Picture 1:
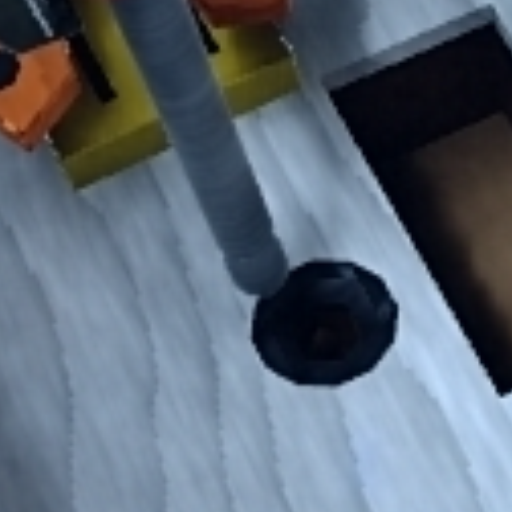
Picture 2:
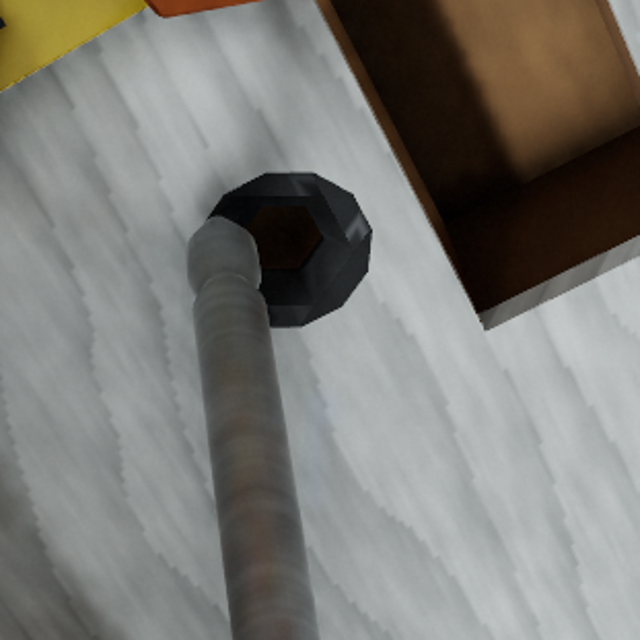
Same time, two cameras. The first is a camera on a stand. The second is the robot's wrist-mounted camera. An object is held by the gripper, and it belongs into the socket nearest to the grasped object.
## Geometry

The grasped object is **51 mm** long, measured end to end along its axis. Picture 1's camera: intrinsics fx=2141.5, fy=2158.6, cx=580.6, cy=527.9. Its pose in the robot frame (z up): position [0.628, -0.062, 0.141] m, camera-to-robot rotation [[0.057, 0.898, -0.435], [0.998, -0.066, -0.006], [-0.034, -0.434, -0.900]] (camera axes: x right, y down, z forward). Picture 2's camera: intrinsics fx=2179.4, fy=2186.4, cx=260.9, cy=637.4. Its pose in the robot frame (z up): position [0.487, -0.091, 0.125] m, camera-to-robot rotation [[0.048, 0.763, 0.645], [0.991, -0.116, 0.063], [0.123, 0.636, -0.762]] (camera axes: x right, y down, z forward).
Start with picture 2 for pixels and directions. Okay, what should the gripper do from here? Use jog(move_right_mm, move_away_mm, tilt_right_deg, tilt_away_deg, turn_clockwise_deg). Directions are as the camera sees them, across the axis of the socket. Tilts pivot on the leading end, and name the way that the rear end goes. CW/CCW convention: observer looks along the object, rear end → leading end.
jog(3.4, 3.1, 2, -4, 0)
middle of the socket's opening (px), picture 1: [324, 322]
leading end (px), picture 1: [267, 288]
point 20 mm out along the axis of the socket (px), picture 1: [277, 147]
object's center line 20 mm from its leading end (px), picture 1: [202, 131]
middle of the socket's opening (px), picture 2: [284, 251]
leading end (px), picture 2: [217, 226]
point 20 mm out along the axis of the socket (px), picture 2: [336, 452]
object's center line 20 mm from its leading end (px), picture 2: [250, 455]
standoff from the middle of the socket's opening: 0.8 mm
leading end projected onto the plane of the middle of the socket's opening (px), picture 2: [215, 219]
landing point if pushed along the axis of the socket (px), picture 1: [269, 294]
